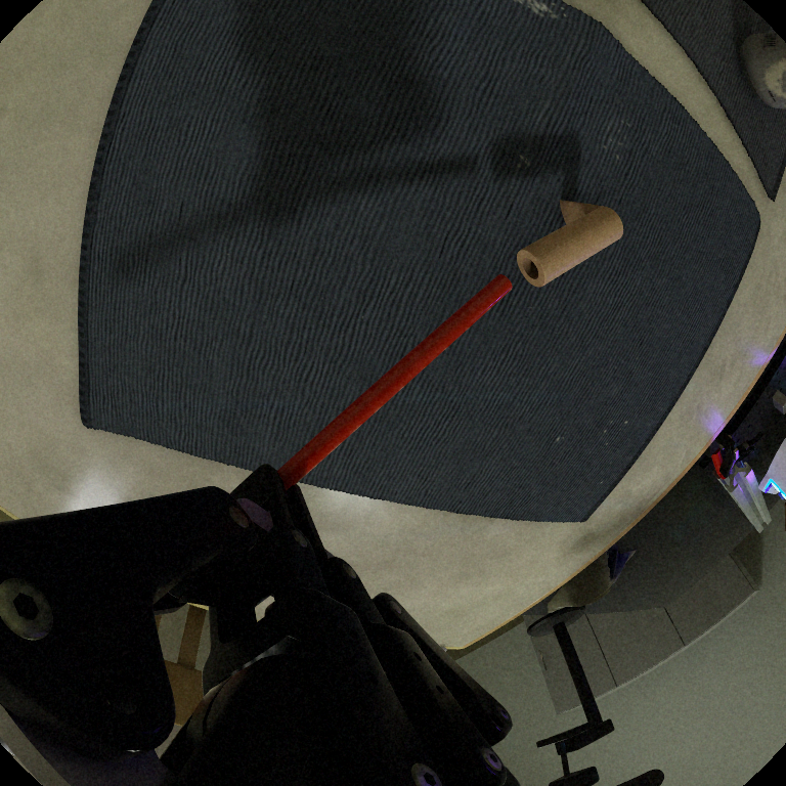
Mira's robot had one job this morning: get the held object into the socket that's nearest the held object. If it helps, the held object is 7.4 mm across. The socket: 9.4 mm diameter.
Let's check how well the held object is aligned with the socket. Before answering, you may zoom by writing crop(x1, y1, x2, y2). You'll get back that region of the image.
crop(440, 210, 570, 340)
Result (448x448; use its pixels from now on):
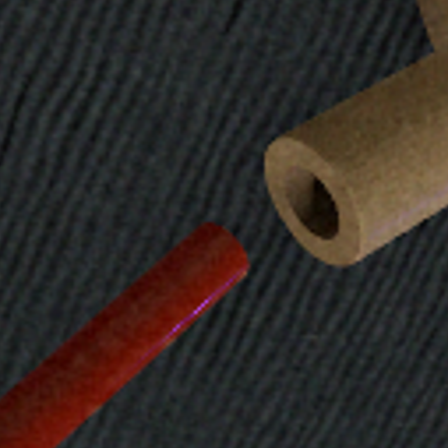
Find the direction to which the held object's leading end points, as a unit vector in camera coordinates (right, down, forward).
[0.74, -0.66, 0.13]
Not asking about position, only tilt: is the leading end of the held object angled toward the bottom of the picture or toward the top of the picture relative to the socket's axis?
Up
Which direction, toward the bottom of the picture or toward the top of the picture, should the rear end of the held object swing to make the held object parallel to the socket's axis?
Up
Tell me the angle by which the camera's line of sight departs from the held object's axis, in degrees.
58
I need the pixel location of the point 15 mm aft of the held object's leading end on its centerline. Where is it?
x=133, y=329
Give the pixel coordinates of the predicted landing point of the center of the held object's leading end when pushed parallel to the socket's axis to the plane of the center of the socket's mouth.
x=307, y=200
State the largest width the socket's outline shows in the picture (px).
84
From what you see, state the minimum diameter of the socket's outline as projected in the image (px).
40
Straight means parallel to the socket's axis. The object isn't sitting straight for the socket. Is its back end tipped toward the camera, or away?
Toward
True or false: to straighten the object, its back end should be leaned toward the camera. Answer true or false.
false
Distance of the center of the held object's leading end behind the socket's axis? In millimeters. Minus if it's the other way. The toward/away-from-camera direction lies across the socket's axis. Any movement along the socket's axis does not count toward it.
0
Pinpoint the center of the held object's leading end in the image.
x=223, y=249
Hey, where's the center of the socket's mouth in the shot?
x=311, y=202
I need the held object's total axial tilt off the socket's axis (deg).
11
